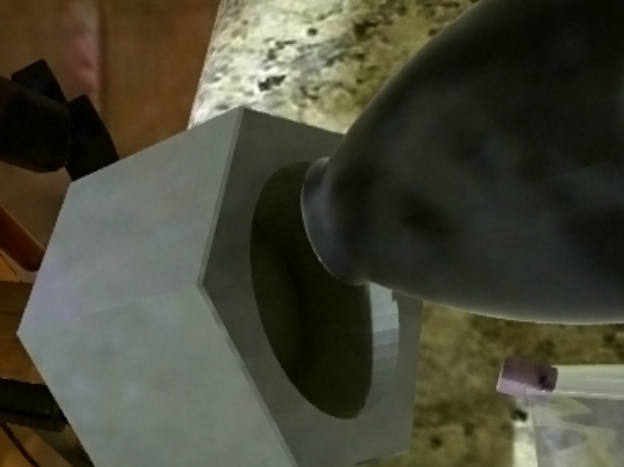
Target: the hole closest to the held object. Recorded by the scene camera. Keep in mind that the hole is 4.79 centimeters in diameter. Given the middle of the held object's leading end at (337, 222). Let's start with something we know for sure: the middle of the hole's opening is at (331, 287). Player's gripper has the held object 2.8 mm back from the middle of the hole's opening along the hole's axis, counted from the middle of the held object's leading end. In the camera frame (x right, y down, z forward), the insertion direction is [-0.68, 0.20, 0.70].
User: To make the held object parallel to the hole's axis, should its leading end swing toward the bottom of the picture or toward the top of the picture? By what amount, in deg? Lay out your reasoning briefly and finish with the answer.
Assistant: Leading end at (337, 222)
30 mm back along its center line: (500, 171)
If it were straight, that would be at (501, 173)
The difference has a component of 3.0 px toward the top of the picture
At about 6.33 px/mm, that's 3.0 / 6.33 = 0.5 mm
Its rear end leans asin(0.5 / 30) = 1° that way, so its leading end points toward the bottom of the picture
So: 1 degree up

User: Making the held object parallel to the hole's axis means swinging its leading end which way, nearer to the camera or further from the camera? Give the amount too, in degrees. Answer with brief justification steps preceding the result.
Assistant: If it were straight, the held object would be seen about 61° from end-on
It's seen about 61° from end-on
Its rear end leans 61 - 61 = 0°
So: 0 degrees

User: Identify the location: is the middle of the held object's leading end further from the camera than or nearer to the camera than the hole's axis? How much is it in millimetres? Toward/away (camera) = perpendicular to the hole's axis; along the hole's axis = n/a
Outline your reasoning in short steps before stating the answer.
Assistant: Leading end at (337, 222), hole at (331, 287)
Gap along the axis ≈ 2.8 mm
Pushed straight in, it lands at (324, 226)
Its miss has a component of 8.6 px further from the camera
Scale that way ≈ 2.84 px/mm
Offset = 8.6 / 2.84 = 3.0 mm
So: 3.0 mm further

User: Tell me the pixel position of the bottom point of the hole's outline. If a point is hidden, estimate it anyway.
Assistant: (366, 414)

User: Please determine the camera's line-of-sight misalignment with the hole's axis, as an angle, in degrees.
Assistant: 59

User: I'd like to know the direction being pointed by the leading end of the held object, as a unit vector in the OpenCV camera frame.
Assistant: [-0.68, 0.21, 0.71]

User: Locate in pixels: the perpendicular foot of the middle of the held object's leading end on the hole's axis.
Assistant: (345, 284)
